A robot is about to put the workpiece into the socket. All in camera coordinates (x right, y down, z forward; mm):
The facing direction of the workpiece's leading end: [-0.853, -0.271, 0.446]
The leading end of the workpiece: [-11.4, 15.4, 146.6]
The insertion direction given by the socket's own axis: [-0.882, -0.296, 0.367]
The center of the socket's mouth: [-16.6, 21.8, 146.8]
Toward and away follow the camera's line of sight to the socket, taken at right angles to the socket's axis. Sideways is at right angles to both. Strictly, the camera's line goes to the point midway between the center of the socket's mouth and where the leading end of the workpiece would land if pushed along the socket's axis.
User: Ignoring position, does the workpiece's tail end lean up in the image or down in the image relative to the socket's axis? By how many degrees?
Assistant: 0°

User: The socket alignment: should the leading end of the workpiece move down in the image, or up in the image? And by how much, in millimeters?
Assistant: 7.8 mm down

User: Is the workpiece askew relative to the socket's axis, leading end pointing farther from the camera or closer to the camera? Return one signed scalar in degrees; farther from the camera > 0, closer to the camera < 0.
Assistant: 5
